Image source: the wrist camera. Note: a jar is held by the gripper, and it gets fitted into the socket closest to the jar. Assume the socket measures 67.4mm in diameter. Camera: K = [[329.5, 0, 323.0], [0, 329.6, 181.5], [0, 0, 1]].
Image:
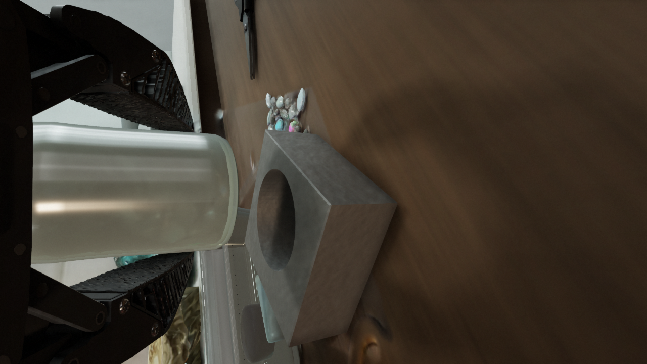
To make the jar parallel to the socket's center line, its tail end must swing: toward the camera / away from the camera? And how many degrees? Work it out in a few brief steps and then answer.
If it were straight, the jar would be seen about 76° from end-on
It's seen about 75° from end-on
Its tail end leans 76 - 75 = 1° toward the camera, so its leading end points away from the camera
So: away, 1°
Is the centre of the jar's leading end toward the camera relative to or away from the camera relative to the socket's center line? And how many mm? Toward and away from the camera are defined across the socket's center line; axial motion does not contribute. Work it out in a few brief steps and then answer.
Leading end at [224, 191], socket at [273, 219]
Gap along the axis ≈ 34.0 mm
Pushed straight in, it lands at [278, 191]
Its miss has a component of 5.1 px toward the camera
Scale that way ≈ 0.58 px/mm
Offset = 5.1 / 0.58 = 8.8 mm
So: toward, 8.8 mm
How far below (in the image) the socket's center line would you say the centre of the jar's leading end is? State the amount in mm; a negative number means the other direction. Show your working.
Leading end at [224, 191], socket at [273, 219]
Gap along the axis ≈ 34.0 mm
Pushed straight in, it lands at [278, 191]
Its miss has a component of 27.8 px up in the image
Scale that way ≈ 1.52 px/mm
Offset = 27.8 / 1.52 = 18.3 mm
So: -18.3
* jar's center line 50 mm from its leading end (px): [127, 192]
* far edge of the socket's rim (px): [256, 218]
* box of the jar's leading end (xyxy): [212, 141, 240, 242]
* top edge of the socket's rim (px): [272, 169]
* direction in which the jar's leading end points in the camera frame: [0.85, 0.01, 0.53]
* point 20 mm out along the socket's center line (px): [244, 220]
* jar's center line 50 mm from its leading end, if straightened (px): [127, 192]
